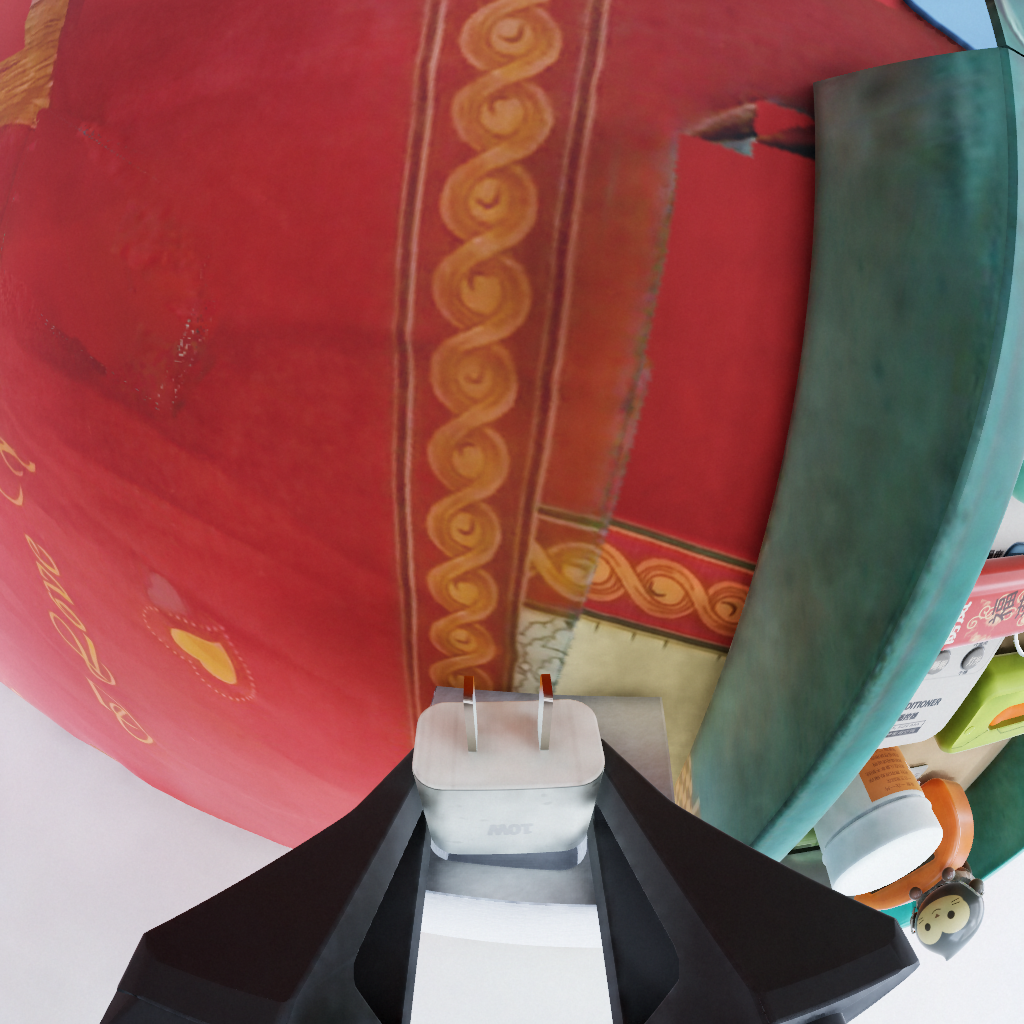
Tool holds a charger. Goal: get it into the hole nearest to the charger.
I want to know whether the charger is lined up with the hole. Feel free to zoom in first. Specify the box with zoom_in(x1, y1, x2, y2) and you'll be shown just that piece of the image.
zoom_in(340, 620, 650, 930)
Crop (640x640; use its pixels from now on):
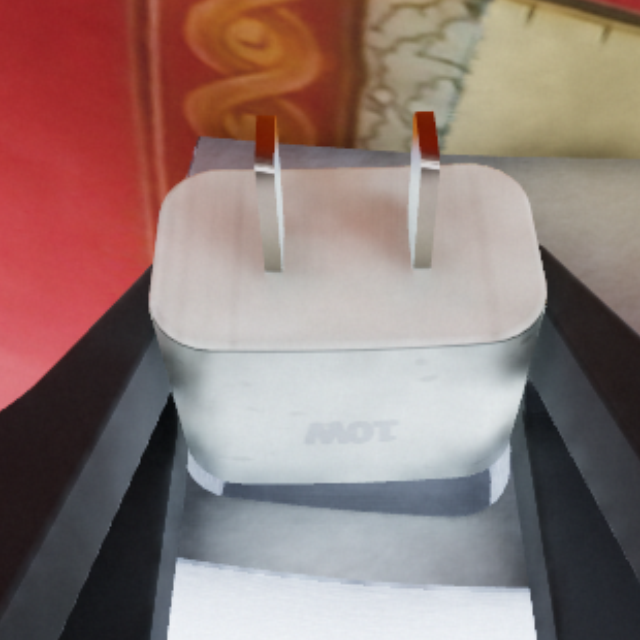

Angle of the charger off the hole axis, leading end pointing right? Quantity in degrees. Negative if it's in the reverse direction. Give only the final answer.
-1.4

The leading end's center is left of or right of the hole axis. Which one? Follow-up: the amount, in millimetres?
0 mm

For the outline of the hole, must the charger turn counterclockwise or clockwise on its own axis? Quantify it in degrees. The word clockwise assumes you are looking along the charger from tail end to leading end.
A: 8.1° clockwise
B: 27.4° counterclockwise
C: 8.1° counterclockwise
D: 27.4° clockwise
A

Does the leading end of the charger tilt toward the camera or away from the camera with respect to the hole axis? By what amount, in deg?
1.4° toward

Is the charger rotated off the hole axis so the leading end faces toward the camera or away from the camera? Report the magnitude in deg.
1.4° toward

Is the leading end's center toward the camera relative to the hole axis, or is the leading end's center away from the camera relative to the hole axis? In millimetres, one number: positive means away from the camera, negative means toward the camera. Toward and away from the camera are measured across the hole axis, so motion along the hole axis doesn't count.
2

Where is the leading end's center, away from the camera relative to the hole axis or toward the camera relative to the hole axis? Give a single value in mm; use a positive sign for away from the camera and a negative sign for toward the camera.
2

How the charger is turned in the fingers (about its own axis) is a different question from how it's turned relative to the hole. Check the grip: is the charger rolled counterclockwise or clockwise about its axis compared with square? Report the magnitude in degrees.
1.4° counterclockwise
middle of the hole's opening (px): [349, 424]
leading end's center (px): [347, 404]
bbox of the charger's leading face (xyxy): [188, 324, 507, 487]
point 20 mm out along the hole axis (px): [344, 340]
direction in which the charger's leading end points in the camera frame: [0.00, 0.88, 0.47]
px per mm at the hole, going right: 9.1
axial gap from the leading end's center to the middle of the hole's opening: 2 mm
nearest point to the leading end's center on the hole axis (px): [349, 416]
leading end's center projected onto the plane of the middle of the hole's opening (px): [348, 412]
